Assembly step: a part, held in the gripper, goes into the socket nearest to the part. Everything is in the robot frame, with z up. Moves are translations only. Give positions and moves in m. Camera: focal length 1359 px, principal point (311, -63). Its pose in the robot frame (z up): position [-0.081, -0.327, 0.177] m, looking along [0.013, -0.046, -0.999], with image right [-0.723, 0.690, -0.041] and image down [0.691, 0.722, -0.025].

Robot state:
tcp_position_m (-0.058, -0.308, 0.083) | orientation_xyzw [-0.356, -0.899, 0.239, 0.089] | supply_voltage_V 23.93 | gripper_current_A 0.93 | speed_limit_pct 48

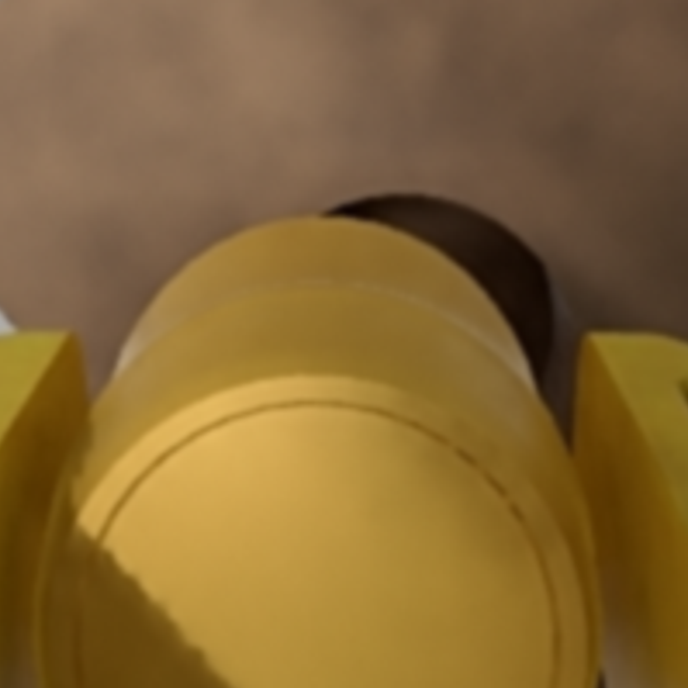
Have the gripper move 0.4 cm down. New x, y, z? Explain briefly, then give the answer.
Now at (-0.058, -0.308, 0.083)
Move by (0.000, 0.000, -0.004)
x: -0.058 + 0.000 = -0.058
y: -0.308 + 0.000 = -0.308
z: 0.083 - 0.004 = 0.079
Answer: (-0.058, -0.308, 0.079)
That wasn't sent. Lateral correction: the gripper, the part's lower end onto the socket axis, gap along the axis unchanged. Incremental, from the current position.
(-0.001, 0.010, 0.000)
